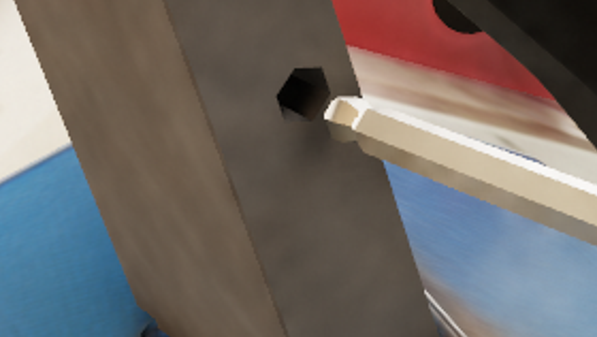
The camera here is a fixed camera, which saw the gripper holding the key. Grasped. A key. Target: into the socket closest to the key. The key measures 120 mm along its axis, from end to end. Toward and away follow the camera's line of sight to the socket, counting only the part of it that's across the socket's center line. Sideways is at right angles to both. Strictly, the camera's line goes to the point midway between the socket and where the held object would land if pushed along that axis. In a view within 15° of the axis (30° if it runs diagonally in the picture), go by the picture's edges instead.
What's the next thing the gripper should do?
Tilt the key's back end 3.4° toward the bottom of the picture and 3.0° further from the camera, pivoting on its leading end. Shift the key 4.6 mm nearer to the camera. Then guide it straight in.
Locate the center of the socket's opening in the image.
(303, 94)
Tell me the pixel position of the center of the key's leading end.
(336, 114)
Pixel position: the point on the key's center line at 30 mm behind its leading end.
(504, 179)
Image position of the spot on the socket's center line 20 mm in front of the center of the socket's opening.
(412, 149)
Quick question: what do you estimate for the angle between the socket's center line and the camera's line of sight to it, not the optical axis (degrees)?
39.4°
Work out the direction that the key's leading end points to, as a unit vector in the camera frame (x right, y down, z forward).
[-0.59, -0.20, 0.78]
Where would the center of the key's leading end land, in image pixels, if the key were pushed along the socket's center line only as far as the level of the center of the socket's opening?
(330, 111)
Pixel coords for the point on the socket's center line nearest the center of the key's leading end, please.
(310, 98)
